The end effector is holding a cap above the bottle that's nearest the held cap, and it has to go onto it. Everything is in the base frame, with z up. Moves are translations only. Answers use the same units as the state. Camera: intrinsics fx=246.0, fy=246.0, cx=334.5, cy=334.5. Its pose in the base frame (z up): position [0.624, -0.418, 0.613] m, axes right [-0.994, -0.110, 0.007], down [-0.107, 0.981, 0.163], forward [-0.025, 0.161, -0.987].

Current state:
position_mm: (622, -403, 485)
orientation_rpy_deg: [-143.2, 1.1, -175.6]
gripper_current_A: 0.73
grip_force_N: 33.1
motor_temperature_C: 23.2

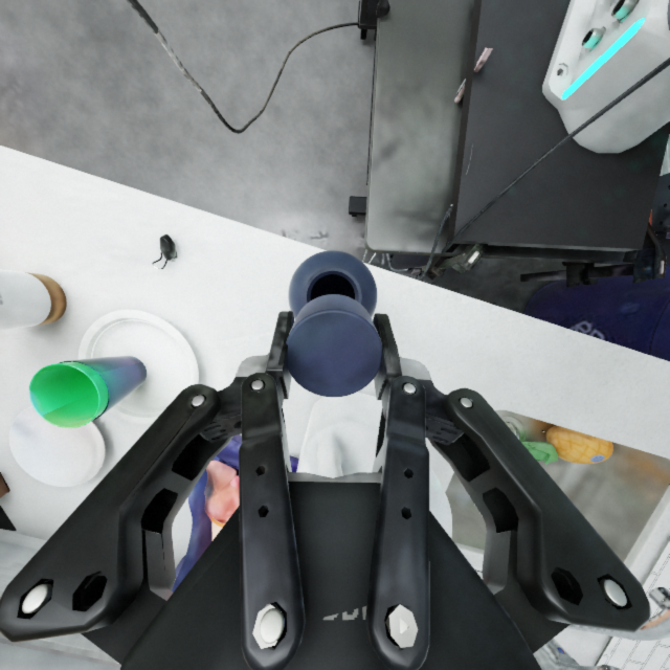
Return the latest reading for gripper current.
0.73 A
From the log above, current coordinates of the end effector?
(622, -403, 485)
